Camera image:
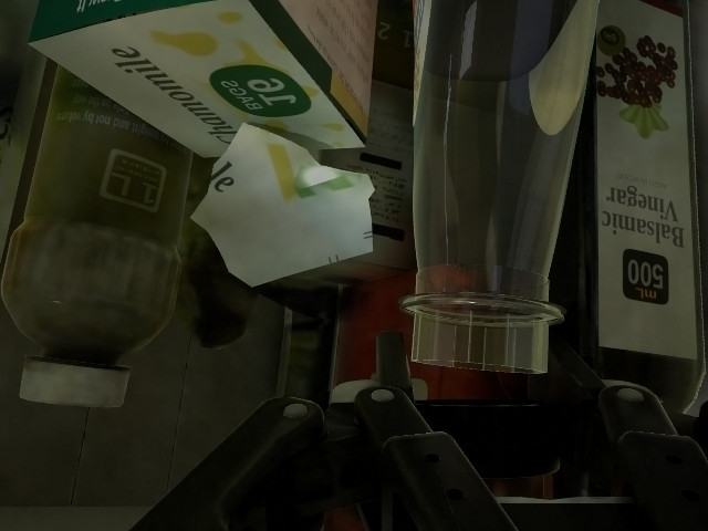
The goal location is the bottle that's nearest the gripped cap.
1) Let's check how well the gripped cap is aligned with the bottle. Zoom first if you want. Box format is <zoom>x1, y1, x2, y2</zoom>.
<zoom>380, 261, 650, 531</zoom>
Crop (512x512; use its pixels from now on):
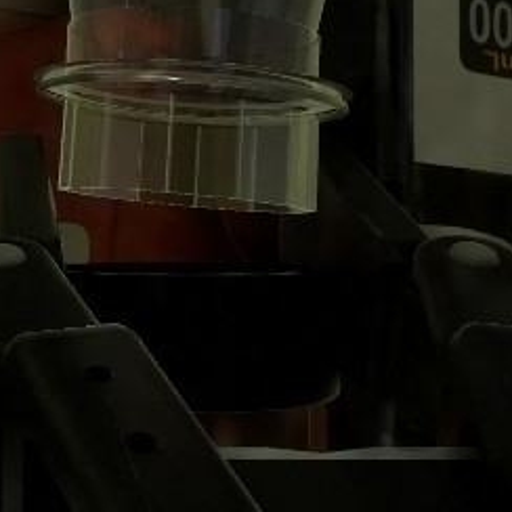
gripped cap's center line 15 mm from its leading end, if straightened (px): [175, 380]
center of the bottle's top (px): [181, 200]
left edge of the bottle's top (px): [56, 188]
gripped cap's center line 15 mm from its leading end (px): [186, 380]
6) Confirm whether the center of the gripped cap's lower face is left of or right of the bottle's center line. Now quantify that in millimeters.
right, 0.5 mm
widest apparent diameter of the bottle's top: 256 px
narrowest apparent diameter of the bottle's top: 13 px
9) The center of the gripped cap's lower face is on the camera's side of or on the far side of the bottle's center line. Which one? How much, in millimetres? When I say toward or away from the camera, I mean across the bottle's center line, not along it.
Can't tell exactly from this view: somewhere between 2.0 mm to the camera's side and 22.0 mm to the far side. A closer look or another angle would help.
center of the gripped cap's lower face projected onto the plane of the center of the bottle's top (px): [185, 201]
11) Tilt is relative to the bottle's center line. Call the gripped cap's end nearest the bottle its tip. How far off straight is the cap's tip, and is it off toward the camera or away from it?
2°, toward the camera
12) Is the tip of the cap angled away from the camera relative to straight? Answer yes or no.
no
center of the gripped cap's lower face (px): [181, 266]
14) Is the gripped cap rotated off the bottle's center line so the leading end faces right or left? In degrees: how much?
left, 5 degrees
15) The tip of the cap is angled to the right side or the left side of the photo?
It is angled to the left side.
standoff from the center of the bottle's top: 8.9 mm
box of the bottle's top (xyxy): [57, 186, 312, 213]
